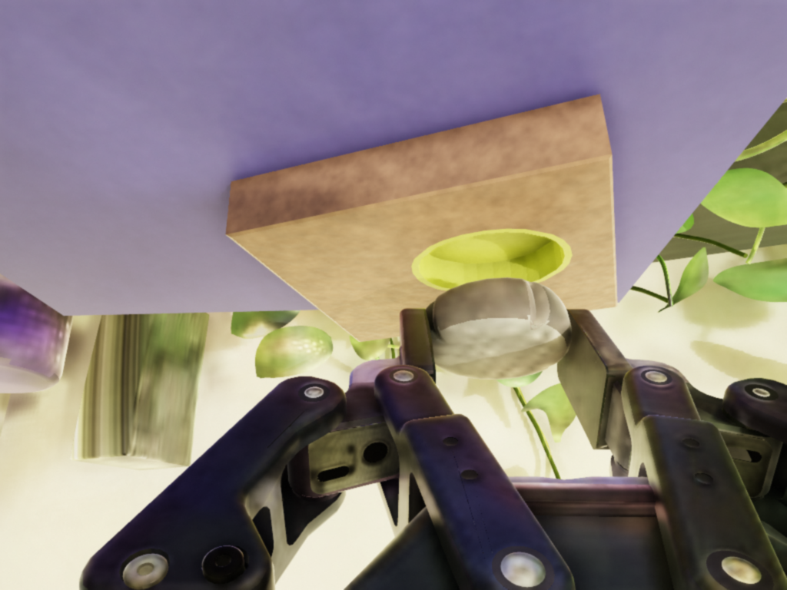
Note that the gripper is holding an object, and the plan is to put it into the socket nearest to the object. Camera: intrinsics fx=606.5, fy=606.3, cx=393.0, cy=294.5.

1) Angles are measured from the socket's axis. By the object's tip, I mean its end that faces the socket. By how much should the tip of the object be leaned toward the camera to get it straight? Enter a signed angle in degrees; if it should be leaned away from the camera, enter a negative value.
12°

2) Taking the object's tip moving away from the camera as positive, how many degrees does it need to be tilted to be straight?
-12°
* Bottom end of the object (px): [491, 308]
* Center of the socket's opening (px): [490, 264]
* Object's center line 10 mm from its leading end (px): [494, 338]
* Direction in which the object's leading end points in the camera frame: [0.00, -0.82, 0.58]
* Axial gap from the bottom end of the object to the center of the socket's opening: 13.7 mm
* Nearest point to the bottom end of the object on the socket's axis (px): [494, 307]
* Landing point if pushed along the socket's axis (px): [487, 265]
